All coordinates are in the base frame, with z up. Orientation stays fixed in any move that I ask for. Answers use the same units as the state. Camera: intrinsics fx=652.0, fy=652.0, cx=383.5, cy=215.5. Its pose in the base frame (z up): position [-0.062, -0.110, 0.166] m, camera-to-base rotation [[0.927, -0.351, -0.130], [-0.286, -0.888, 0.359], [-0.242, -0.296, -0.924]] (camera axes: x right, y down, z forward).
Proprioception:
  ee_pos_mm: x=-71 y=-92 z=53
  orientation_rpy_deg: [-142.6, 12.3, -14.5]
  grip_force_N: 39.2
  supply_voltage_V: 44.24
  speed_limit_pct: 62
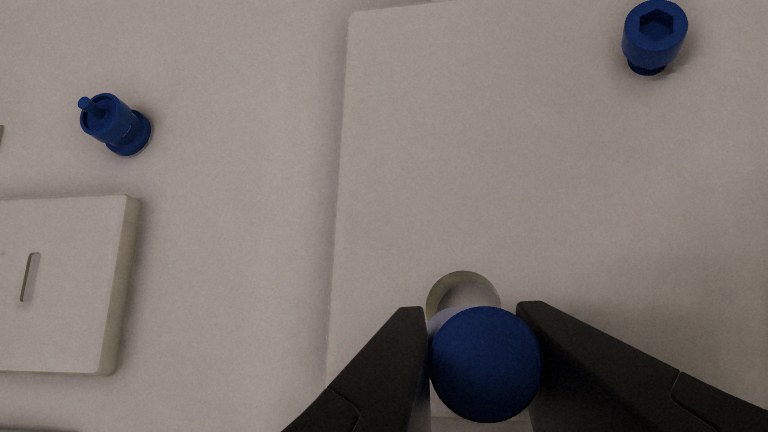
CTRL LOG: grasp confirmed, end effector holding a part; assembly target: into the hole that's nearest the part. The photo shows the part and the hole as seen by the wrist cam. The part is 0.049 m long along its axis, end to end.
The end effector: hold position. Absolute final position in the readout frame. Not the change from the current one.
x=-71 y=-92 z=53
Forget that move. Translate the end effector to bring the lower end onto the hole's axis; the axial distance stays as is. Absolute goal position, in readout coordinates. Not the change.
x=-68 y=-84 z=53
